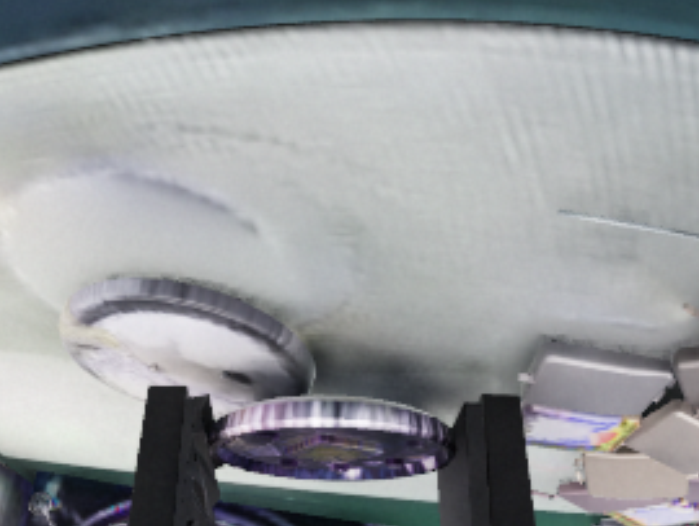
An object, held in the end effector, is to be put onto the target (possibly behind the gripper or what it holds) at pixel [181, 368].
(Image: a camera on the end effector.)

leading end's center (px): (332, 422)
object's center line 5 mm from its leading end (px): (331, 450)
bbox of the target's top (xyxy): [57, 296, 310, 421]
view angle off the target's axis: 66°
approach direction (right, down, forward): [0.14, -0.91, 0.38]
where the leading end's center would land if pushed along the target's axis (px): (338, 384)
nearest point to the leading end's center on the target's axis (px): (172, 404)
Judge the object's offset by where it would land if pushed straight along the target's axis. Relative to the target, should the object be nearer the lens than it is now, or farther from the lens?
Farther
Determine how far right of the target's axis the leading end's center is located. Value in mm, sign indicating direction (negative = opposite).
29.3
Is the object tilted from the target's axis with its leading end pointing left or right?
left
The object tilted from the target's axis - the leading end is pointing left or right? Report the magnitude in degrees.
left, 8°
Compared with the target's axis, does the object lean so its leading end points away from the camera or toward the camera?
toward
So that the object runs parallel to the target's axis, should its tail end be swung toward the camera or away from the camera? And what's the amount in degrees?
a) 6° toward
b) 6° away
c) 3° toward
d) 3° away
a
